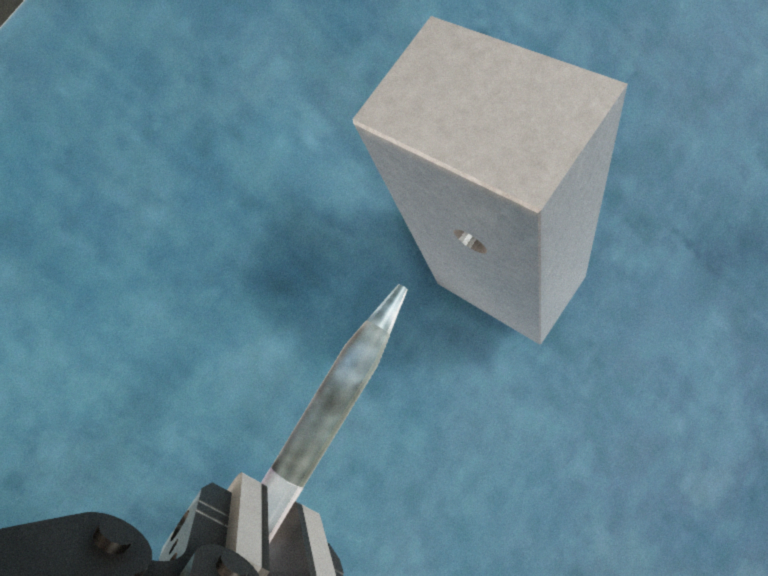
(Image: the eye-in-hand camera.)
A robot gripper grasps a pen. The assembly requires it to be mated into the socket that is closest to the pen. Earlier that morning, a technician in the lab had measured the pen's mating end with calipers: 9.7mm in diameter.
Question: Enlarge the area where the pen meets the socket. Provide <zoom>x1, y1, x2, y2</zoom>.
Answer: <zoom>290, 130, 600, 440</zoom>
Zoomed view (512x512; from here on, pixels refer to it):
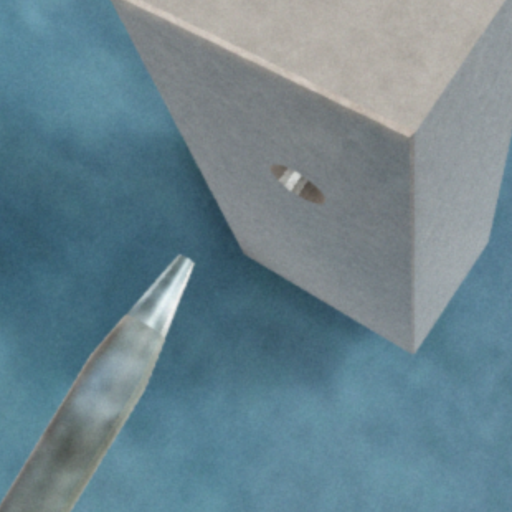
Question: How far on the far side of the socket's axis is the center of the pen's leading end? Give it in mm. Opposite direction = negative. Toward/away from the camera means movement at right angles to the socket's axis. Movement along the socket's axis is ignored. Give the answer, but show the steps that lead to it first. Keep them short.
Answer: Leading end at (186, 259), socket at (297, 184)
Gap along the axis ≈ 21.1 mm
Pushed straight in, it lands at (261, 153)
Its miss has a component of 5.5 px nearer to the camera
Scale that way ≈ 1.8 px/mm
Offset = 5.5 / 1.8 = 3.1 mm
Final answer: -3.1
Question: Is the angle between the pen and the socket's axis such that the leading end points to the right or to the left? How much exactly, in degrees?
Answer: left, 4°
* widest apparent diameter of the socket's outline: 66 px
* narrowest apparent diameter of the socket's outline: 19 px
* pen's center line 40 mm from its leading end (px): (48, 485)
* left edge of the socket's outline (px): (270, 165)
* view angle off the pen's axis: 78°
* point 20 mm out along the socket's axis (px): (227, 284)
